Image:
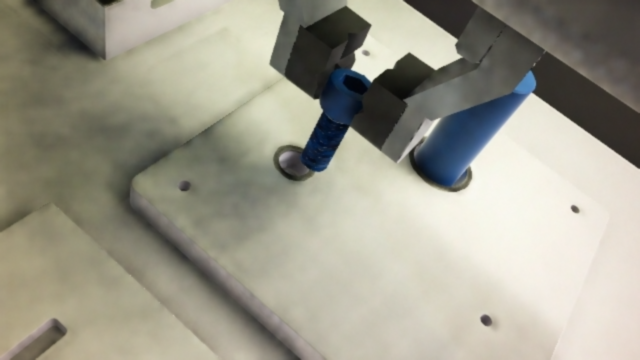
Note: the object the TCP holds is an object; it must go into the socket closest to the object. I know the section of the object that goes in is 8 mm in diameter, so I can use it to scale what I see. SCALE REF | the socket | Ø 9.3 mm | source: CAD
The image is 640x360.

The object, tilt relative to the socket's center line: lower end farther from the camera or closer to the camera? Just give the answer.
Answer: Closer
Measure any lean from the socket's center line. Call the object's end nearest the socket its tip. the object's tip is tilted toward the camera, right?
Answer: yes
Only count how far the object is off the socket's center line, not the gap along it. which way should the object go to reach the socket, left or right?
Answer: left
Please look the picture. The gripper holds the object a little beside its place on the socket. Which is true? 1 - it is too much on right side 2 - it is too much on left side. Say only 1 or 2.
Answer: 1
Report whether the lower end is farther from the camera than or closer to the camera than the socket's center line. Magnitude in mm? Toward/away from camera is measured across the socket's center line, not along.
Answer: Closer, 2.1 mm
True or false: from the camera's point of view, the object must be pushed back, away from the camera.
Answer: True
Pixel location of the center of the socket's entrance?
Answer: (294, 162)
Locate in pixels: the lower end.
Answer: (313, 162)
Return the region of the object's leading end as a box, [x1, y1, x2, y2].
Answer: [299, 151, 326, 173]
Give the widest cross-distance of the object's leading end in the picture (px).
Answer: 29 px
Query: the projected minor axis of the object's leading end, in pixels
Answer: 18 px
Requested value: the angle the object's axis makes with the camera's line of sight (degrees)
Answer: 50°
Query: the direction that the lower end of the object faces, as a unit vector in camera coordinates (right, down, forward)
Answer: [-0.37, 0.66, 0.66]
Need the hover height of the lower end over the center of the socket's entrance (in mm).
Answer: 5.8 mm
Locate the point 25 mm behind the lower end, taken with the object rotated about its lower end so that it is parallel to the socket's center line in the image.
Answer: (342, 100)
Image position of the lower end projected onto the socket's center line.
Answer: (300, 150)
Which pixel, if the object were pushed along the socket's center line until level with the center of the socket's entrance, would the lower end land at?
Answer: (307, 174)
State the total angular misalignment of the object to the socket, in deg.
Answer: 9°
